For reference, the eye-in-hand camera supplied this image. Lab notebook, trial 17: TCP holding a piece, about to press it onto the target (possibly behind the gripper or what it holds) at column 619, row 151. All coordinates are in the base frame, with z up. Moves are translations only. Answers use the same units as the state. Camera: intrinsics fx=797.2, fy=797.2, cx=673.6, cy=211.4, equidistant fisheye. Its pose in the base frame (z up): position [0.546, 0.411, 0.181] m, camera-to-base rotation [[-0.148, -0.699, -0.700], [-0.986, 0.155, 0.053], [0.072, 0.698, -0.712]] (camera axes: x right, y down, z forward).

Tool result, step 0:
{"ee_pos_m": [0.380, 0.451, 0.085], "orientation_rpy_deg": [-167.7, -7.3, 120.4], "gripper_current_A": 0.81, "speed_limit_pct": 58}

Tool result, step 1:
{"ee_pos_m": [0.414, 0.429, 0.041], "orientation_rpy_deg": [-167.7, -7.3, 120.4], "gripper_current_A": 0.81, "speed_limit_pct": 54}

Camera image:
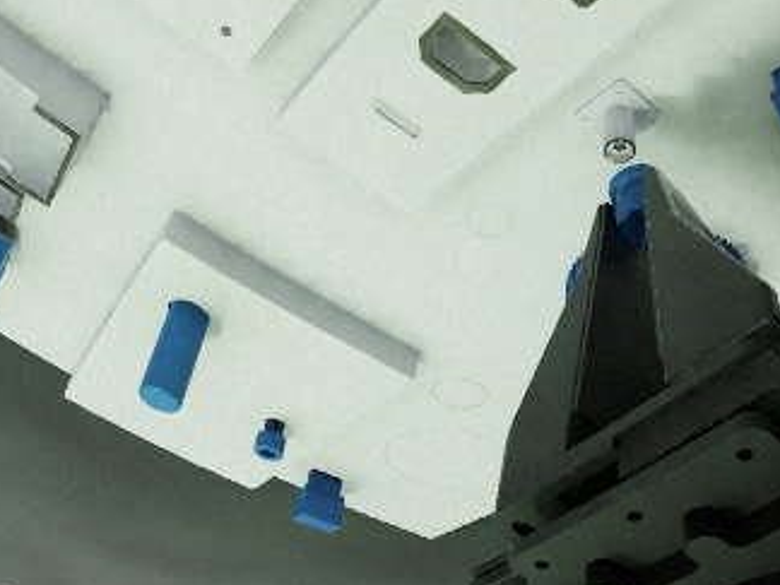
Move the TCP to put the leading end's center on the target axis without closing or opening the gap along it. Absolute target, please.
[0.416, 0.433, 0.041]

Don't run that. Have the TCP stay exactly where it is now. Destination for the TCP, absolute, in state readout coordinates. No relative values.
[0.414, 0.429, 0.041]
